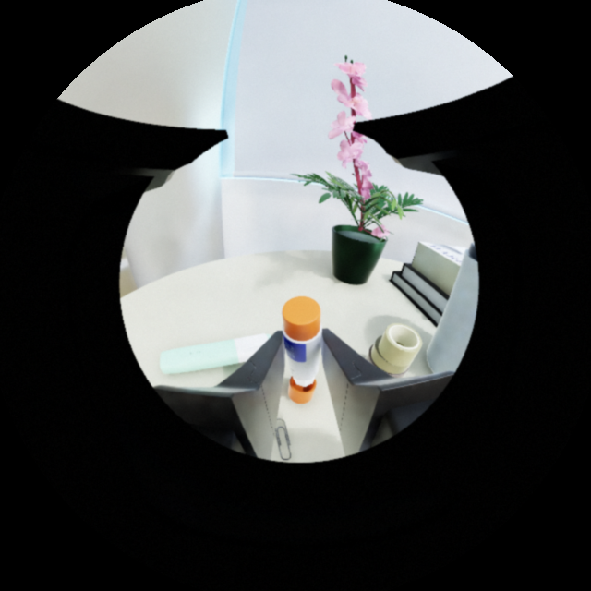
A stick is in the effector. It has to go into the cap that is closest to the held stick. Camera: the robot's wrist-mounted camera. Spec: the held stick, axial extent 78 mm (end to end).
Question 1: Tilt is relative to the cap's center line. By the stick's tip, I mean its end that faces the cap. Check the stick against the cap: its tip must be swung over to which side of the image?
Left

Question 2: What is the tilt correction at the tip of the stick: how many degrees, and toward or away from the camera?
13° toward the camera

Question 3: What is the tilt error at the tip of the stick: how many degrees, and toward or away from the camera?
13° away from the camera
